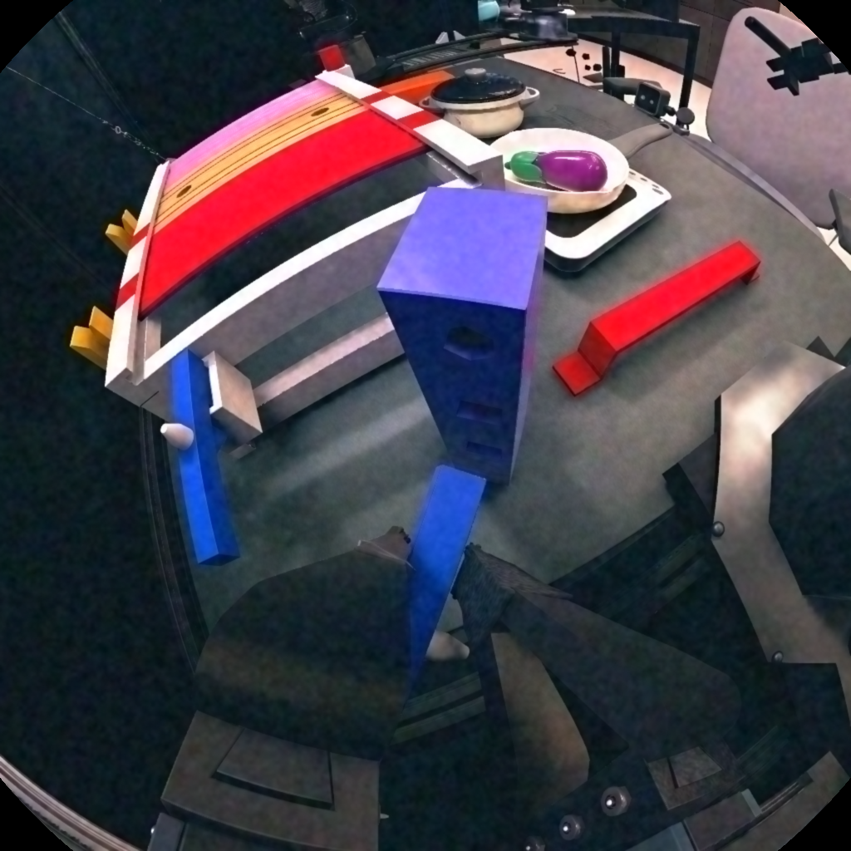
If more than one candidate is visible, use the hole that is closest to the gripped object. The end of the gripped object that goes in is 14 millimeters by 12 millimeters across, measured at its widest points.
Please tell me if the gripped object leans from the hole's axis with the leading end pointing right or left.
right
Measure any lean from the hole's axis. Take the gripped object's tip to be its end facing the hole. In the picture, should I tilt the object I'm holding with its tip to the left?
Yes
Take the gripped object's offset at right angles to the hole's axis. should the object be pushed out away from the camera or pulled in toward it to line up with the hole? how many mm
pushed out away from the camera, 10 mm
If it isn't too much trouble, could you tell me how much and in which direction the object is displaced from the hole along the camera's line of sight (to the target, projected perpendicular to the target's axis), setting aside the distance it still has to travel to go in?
10 mm toward the camera
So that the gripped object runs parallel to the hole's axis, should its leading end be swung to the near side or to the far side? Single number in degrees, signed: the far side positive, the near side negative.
6
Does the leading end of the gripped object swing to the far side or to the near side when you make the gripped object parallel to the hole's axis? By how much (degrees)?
far side, 6 degrees
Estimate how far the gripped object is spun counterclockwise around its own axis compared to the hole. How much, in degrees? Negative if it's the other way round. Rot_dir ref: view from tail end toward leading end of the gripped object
-19
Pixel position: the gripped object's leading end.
[460, 472]
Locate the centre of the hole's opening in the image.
[477, 412]
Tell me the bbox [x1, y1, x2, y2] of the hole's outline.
[450, 398, 502, 426]
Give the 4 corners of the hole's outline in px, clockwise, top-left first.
[450, 398], [502, 409], [502, 426], [456, 416]
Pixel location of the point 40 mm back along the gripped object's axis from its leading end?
[418, 597]
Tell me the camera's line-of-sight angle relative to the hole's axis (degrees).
69 degrees
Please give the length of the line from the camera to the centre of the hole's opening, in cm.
13.2 cm
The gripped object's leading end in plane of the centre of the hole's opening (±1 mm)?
no
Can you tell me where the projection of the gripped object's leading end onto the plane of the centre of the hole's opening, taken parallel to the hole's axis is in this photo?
[481, 401]
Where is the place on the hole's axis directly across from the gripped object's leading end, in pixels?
[458, 479]
